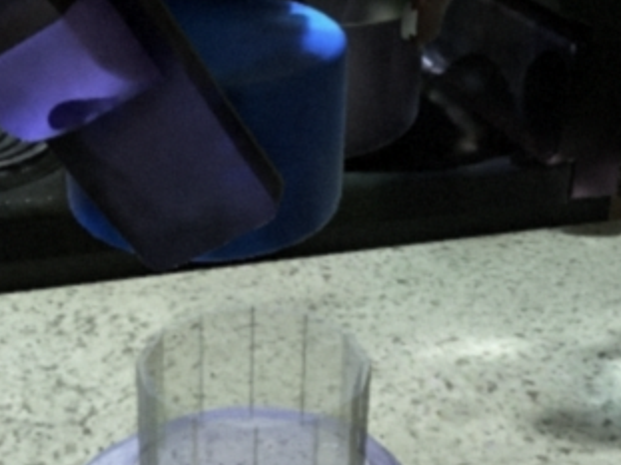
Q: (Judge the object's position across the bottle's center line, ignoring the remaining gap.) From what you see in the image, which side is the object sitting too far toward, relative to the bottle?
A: The left

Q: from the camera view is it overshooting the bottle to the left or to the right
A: to the left

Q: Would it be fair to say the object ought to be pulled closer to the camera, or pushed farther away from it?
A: pulled

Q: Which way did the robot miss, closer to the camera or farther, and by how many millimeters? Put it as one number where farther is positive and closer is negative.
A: +13 mm

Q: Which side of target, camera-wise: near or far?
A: Far.

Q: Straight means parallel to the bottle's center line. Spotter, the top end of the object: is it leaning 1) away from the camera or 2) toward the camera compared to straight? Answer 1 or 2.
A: 2
